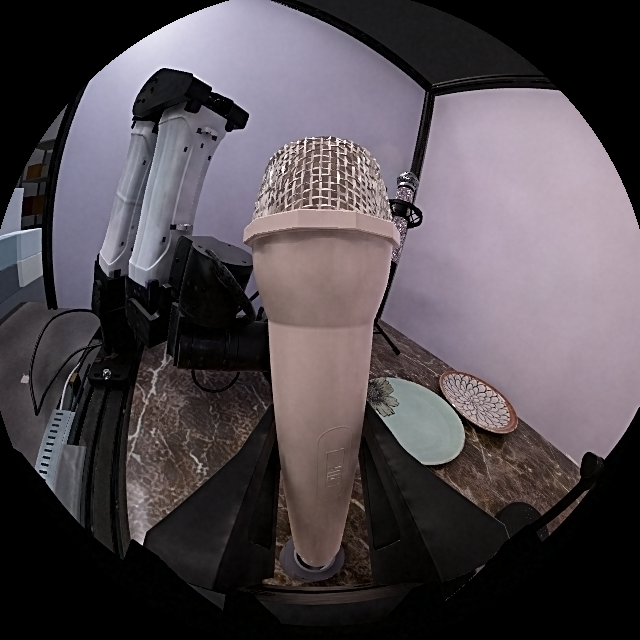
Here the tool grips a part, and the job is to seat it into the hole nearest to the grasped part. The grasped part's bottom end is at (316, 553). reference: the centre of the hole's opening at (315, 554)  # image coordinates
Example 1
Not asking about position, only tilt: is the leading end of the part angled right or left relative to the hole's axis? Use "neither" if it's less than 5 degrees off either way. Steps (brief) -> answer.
Leading end at (316, 553)
50 mm back along its center line: (317, 526)
If it were straight, that would be at (336, 541)
The difference has a component of 17.7 px left
At about 1.64 px/mm, that's 17.7 / 1.64 = 10.8 mm
Its rear end leans asin(10.8 / 50) = 12° that way, so its leading end points right
Answer: Right
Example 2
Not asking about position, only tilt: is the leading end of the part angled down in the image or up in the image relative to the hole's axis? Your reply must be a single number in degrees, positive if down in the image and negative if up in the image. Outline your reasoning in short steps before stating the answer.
Leading end at (316, 553)
50 mm back along its center line: (317, 526)
If it were straight, that would be at (336, 541)
The difference has a component of 15.1 px up in the image
At about 1.42 px/mm, that's 15.1 / 1.42 = 10.6 mm
Its rear end leans asin(10.6 / 50) = 12° that way, so its leading end points down in the image
Answer: 12
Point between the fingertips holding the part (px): (318, 414)
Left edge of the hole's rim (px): (296, 553)
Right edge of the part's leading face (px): (333, 552)
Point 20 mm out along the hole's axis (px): (321, 550)
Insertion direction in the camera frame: [-0.24, 0.90, 0.36]
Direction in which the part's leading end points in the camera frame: [-0.01, 0.99, 0.16]
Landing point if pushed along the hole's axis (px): (315, 554)
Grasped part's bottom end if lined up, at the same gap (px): (316, 553)
